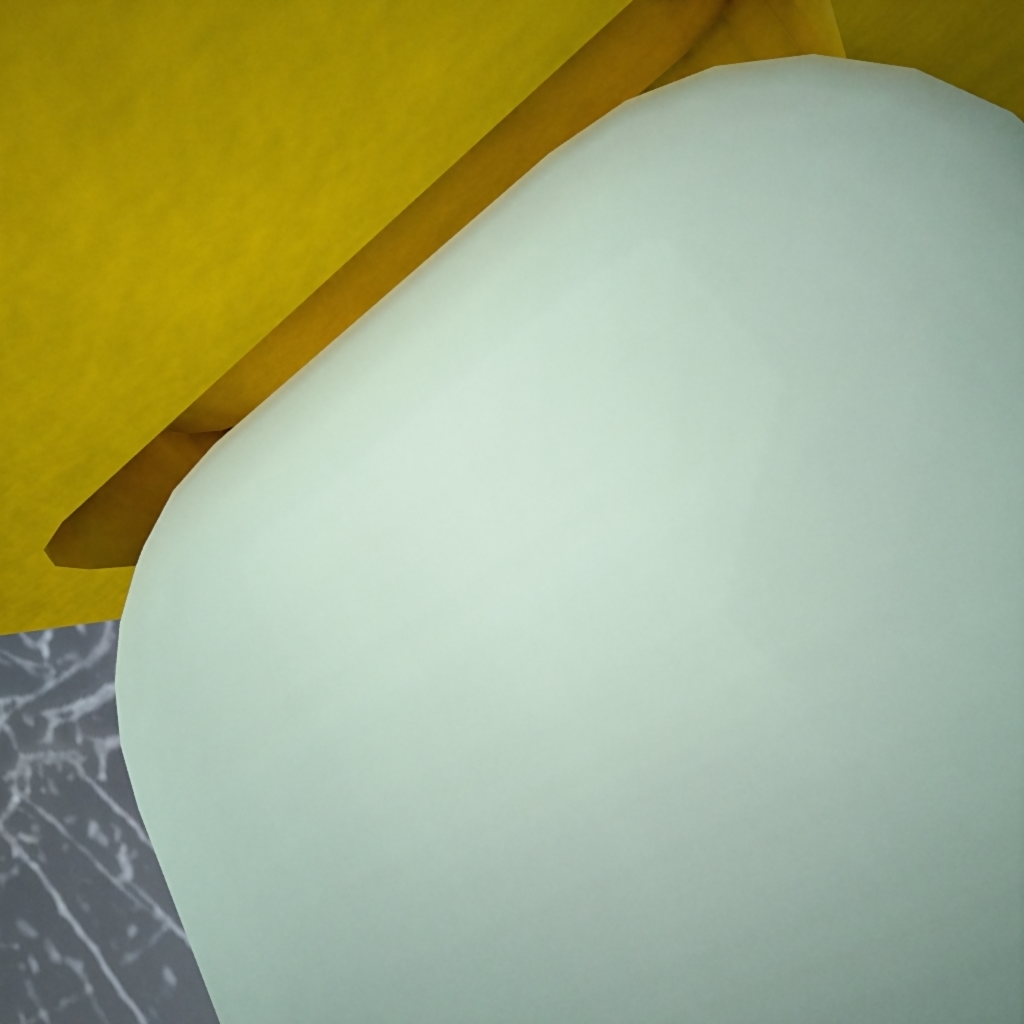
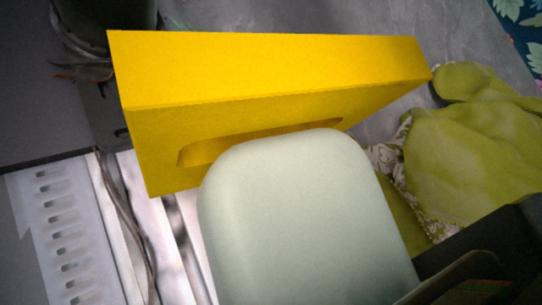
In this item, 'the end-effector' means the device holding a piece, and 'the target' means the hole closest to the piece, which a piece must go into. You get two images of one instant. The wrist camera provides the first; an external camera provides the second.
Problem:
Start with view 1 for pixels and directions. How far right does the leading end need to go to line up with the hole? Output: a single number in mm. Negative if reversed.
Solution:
-1.8
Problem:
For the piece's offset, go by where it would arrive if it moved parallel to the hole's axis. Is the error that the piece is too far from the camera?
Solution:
No
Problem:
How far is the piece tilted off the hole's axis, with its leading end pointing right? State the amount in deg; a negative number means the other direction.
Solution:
1
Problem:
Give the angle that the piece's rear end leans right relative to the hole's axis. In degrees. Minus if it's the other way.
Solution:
-1
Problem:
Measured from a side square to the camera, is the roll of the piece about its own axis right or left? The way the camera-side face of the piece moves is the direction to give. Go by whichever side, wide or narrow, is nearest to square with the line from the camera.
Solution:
Left
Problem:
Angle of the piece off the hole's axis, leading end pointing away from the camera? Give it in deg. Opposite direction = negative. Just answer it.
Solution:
1
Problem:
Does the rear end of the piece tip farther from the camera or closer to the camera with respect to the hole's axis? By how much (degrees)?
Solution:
1 deg closer
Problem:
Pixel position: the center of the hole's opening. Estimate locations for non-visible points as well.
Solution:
[445, 343]
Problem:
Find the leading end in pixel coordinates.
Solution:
[463, 336]
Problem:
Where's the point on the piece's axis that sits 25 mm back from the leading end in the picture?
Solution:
[595, 575]
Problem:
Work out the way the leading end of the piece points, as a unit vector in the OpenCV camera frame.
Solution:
[-0.46, -0.85, 0.25]
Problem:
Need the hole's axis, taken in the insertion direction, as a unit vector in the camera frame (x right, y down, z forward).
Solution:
[-0.47, -0.85, 0.23]
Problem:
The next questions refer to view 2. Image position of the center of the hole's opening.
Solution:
[263, 142]
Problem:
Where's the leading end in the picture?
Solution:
[272, 143]
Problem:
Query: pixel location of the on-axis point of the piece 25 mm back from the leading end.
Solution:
[288, 191]
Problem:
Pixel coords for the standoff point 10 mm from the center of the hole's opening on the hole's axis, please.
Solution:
[269, 161]
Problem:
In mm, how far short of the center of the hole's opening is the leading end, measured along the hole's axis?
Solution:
2.3 mm
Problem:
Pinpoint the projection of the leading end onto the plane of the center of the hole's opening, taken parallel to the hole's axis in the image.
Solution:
[271, 139]
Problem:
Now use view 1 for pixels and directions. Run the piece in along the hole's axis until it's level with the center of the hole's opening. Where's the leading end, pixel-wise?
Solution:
[451, 316]
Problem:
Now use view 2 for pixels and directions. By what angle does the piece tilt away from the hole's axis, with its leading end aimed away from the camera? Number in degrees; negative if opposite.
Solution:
1
